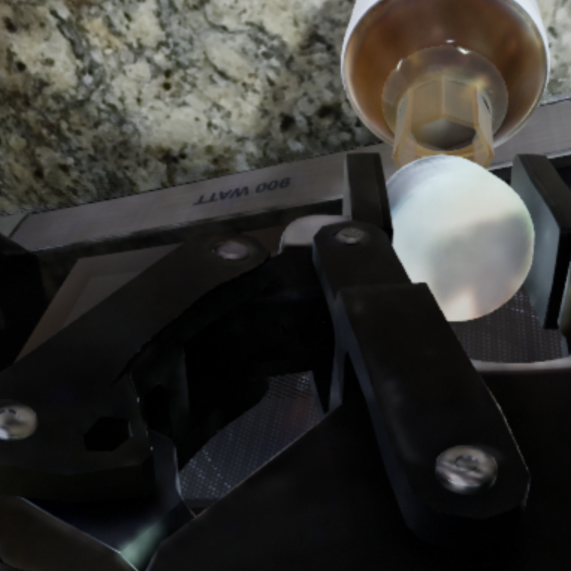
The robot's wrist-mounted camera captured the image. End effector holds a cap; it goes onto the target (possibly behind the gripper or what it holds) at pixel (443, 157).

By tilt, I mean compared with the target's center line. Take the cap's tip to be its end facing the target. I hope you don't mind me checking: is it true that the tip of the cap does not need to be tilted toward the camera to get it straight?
No
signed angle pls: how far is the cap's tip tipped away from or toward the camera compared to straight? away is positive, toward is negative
+22°
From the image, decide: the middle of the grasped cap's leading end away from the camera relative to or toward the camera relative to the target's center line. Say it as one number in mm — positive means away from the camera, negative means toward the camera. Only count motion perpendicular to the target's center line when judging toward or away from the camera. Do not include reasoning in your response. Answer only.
0
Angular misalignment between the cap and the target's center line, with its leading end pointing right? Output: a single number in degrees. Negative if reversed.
-9
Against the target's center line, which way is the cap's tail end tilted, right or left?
right
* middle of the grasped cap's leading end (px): (440, 223)
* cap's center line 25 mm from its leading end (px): (459, 256)
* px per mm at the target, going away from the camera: 3.4
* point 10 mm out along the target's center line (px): (442, 179)
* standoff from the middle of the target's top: 28 mm
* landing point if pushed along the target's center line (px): (441, 156)
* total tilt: 23 degrees
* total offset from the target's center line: 0 mm
